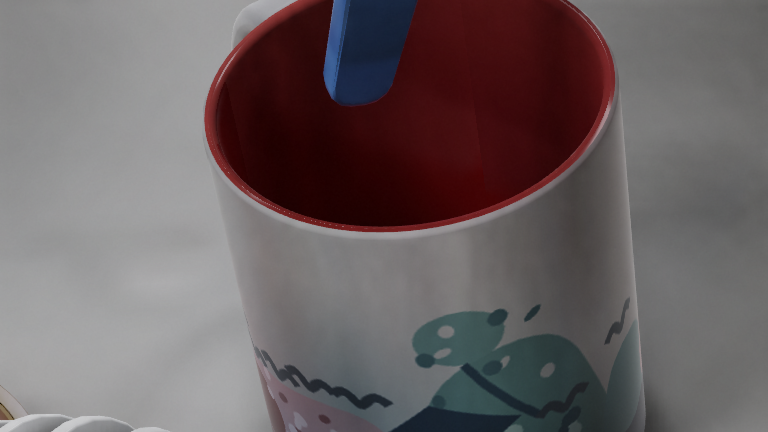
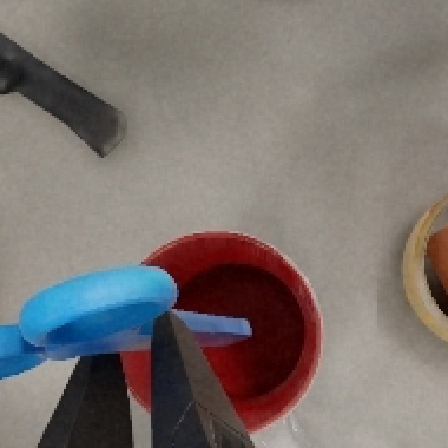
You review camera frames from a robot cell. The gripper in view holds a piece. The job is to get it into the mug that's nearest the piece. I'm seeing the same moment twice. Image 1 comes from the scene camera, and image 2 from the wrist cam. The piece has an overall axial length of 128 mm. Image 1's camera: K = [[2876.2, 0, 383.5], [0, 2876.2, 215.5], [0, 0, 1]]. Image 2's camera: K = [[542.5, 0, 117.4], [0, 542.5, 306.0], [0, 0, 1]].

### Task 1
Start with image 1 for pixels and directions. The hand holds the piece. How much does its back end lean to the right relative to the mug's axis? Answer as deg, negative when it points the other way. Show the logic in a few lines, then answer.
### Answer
Leading end at [353, 98]
20 mm back along its center line: [370, 19]
If it were straight, that would be at [339, 18]
The difference has a component of 31.0 px to the right
At about 5.22 px/mm, that's 31.0 / 5.22 = 5.9 mm
Its back end leans asin(5.9 / 20) = 17° that way, so its leading end points to the left
Answer: 17

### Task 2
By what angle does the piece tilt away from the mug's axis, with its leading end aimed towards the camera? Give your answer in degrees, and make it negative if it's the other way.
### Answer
-3

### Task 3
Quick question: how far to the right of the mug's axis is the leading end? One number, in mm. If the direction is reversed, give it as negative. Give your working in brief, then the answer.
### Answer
Leading end at [353, 98], mug at [408, 92]
Gap along the axis ≈ 0.7 mm
Pushed straight in, it lands at [353, 101]
Its miss has a component of 55.4 px to the left
Scale that way ≈ 5.1 px/mm
Offset = 55.4 / 5.1 = 10.9 mm
Answer: -10.9
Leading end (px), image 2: [239, 332]
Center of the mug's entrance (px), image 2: [211, 334]
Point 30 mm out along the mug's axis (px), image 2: [198, 336]
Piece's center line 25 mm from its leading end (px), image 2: [211, 332]
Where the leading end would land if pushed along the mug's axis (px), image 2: [239, 332]

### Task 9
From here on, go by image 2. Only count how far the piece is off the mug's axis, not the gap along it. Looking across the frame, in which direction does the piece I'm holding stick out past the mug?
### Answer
To the right.

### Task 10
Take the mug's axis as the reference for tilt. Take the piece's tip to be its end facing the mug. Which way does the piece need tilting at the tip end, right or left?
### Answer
Left

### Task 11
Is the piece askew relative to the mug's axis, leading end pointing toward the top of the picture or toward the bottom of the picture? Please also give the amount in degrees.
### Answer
1° down

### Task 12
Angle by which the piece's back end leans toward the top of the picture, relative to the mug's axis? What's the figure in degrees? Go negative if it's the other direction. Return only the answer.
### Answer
1
